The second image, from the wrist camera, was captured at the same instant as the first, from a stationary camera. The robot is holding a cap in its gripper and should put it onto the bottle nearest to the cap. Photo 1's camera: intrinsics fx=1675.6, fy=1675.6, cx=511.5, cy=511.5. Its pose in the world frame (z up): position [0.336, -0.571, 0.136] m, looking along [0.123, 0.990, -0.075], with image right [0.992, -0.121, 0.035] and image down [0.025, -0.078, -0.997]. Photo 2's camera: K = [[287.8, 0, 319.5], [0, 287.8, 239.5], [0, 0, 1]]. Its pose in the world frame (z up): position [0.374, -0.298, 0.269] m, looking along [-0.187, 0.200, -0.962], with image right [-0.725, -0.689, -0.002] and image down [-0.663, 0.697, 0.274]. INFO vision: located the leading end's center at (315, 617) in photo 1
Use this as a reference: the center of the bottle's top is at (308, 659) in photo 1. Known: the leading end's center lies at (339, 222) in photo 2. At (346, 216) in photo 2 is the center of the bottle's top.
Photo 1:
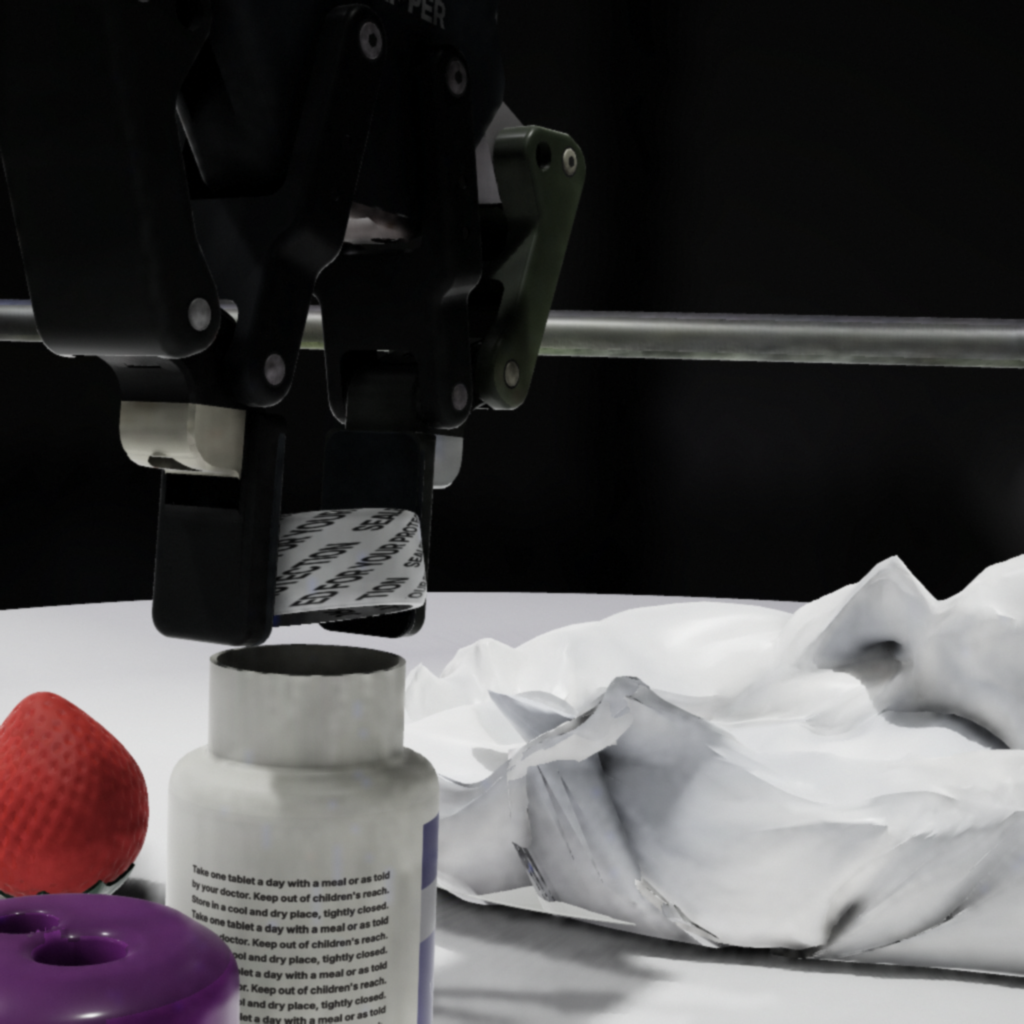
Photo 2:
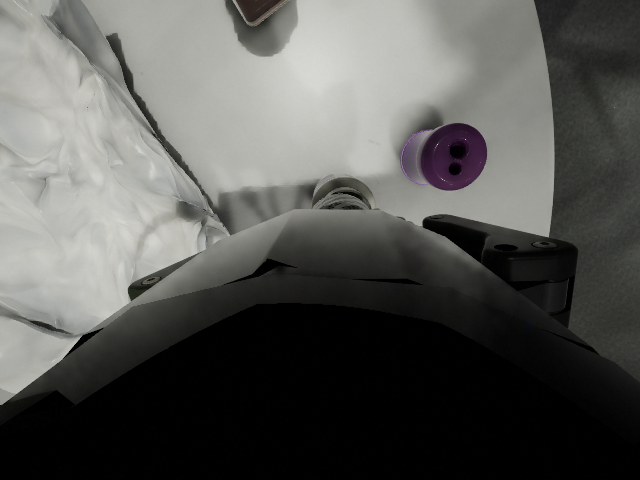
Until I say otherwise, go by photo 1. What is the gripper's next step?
Swing the cap's tail end 7° right and 12° towards the camera, pivoting on its leading end. Shift the cap 1.0 mm left and 5.2 mm towards the camera. Then push it straight on.
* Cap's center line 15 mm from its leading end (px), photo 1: (306, 532)
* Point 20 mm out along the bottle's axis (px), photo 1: (311, 543)
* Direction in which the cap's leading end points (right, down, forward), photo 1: [0.11, 0.99, -0.11]
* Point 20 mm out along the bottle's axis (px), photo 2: (349, 222)
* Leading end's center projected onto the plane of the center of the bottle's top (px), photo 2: (339, 220)
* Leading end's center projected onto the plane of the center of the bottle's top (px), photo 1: (314, 654)
